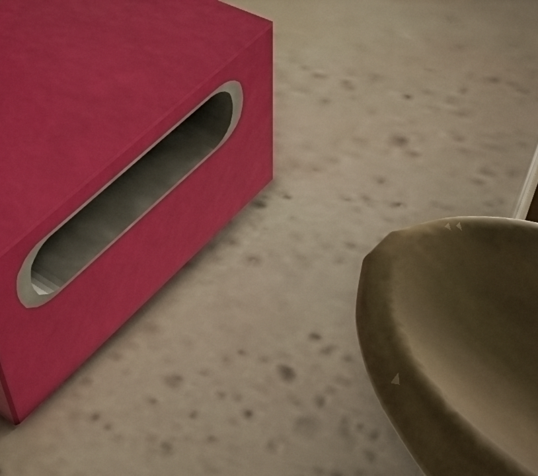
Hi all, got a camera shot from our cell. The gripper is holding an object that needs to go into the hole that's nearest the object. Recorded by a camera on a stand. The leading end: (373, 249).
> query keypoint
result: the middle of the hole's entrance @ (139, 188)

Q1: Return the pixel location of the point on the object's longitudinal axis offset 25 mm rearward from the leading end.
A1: (506, 342)
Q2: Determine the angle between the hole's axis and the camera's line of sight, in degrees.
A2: 58.8°
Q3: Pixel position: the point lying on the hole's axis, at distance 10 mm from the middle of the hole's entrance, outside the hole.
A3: (182, 211)
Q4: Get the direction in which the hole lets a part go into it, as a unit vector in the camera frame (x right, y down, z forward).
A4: [-0.74, -0.43, 0.51]
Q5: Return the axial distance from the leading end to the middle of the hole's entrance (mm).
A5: 41.2 mm
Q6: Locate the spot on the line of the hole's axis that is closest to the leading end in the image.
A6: (335, 293)
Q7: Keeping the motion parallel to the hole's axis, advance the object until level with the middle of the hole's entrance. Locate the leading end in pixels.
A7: (178, 152)
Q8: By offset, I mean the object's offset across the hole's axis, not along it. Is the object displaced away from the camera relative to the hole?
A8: Yes
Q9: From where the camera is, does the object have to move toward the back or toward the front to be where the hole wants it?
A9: front
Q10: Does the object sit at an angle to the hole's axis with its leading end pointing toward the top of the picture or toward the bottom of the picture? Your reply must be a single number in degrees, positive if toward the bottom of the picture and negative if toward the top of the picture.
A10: -8.7
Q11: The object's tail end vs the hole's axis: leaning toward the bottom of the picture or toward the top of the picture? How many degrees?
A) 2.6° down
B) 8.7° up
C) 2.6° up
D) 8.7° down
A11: D
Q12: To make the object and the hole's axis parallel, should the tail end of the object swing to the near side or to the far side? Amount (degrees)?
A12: near side, 7.5°
